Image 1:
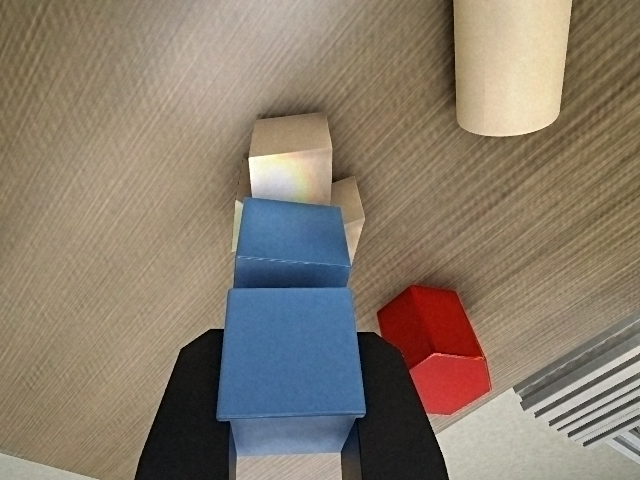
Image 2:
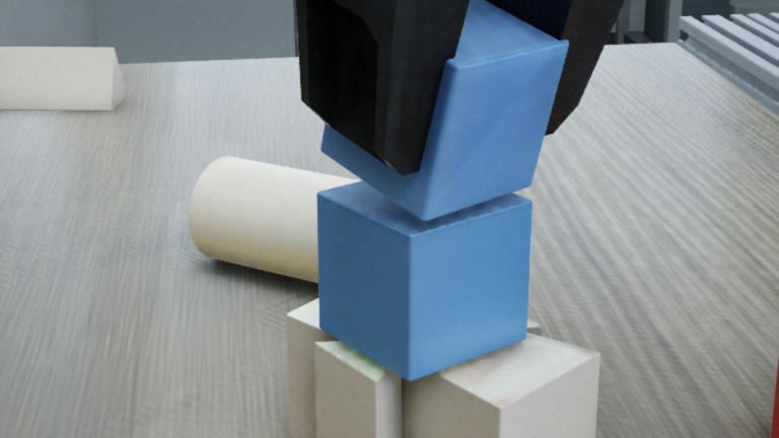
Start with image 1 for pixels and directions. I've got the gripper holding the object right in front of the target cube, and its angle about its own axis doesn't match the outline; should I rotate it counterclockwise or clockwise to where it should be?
Rotate it 6° clockwise.
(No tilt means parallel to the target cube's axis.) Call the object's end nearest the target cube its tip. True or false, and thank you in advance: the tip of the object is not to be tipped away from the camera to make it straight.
False
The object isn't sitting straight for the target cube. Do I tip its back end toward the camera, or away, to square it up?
Toward
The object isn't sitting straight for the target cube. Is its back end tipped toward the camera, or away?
Away
